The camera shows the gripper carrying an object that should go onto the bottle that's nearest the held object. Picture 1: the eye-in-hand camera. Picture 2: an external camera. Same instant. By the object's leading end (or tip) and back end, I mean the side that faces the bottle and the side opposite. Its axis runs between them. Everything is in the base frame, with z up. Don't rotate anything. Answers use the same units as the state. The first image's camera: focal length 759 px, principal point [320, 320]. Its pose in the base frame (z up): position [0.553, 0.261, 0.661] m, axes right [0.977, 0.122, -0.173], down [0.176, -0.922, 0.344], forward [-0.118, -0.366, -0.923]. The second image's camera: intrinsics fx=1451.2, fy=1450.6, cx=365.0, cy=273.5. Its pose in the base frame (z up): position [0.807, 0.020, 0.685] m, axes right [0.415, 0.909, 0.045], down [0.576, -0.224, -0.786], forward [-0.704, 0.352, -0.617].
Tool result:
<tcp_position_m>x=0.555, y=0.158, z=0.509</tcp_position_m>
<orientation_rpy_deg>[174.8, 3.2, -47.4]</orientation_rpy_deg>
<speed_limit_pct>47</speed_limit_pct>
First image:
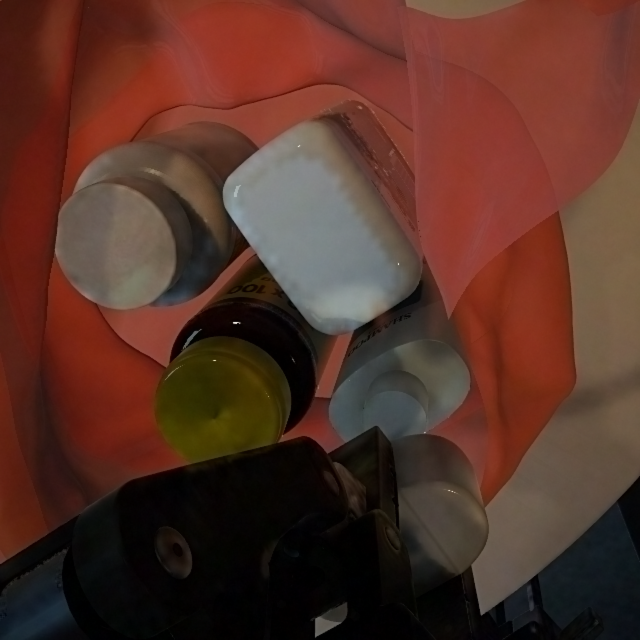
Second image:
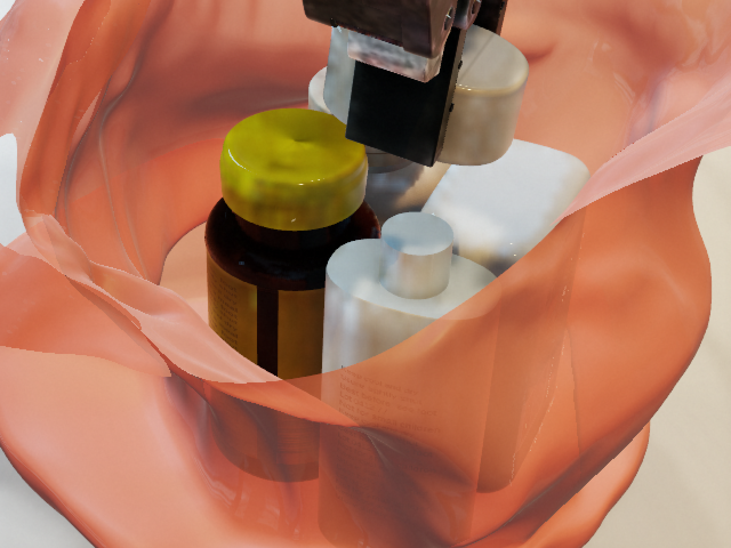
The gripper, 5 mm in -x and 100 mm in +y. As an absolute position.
x=0.550, y=0.258, z=0.509
